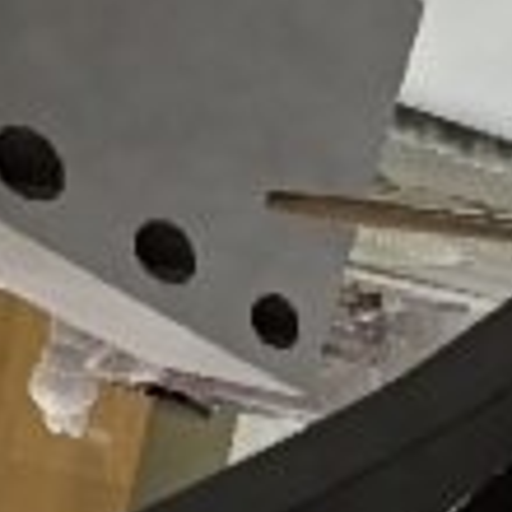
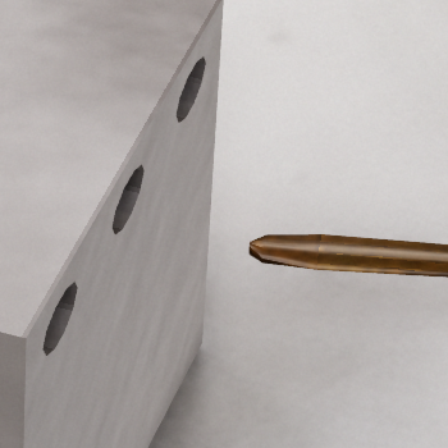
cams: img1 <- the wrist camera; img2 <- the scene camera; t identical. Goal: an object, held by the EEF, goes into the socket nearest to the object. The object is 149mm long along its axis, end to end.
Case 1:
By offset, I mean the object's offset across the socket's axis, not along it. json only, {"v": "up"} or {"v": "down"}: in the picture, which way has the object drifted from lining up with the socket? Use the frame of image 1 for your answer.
{"v": "up"}
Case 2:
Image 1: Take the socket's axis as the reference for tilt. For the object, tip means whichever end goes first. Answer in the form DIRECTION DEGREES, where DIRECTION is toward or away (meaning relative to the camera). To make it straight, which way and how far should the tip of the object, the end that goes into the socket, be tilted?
toward 12
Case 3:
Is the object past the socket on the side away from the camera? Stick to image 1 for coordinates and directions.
No
